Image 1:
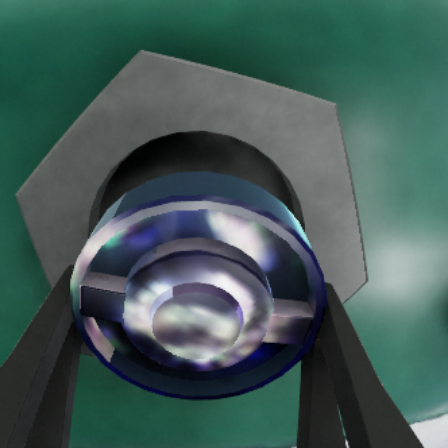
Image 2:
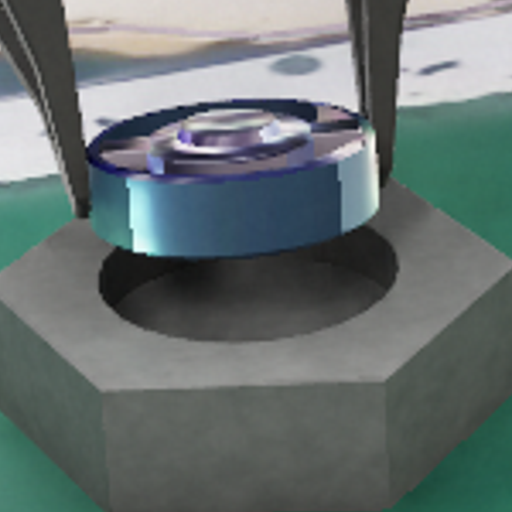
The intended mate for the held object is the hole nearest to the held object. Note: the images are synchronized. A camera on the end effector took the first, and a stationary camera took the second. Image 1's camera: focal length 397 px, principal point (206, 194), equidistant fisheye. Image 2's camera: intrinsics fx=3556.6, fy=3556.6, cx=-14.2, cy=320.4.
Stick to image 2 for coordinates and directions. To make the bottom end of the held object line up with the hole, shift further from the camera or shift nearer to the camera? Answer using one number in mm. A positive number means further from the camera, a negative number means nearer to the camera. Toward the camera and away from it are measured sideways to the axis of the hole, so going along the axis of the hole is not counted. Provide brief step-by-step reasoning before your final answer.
Image 2: leading end at (234, 217), hole at (247, 271)
Image 1: leading end at (198, 278), hole at (196, 243)
Let g be the gap along the axis, d the offset away from image 2's camera, and s the offset to the right in image 2
s ≈ -2.2 mm
In image 2 it looks 12.3 mm out along the axis: 0.89 g + 0.46 d = 12.3
In image 1 it looks 10.1 mm out along the axis: 0.32 g + 0.93 d - 0.16 s = 10.1
Solving: g = 10.2 mm, d = 7.0 mm
=> -7.0

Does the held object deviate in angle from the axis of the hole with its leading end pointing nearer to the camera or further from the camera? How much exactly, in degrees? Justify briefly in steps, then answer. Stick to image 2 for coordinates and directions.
Leading end at (234, 217)
20 mm back along its center line: (227, 133)
If it were straight, that would be at (229, 137)
The difference has a component of 5.9 px further from the camera
At about 1.88 px/mm, that's 5.9 / 1.88 = 3.1 mm
Its back end leans asin(3.1 / 20) = 9° that way, so its leading end points nearer to the camera
=> 9° nearer
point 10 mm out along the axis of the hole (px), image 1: (195, 254)
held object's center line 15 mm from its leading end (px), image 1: (197, 309)
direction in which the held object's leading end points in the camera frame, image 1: [0.00, -0.36, 0.93]
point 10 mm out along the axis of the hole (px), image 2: (245, 231)
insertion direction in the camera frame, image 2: [0.09, 0.88, 0.46]
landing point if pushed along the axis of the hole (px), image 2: (237, 258)
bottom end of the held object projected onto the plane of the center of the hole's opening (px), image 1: (199, 264)
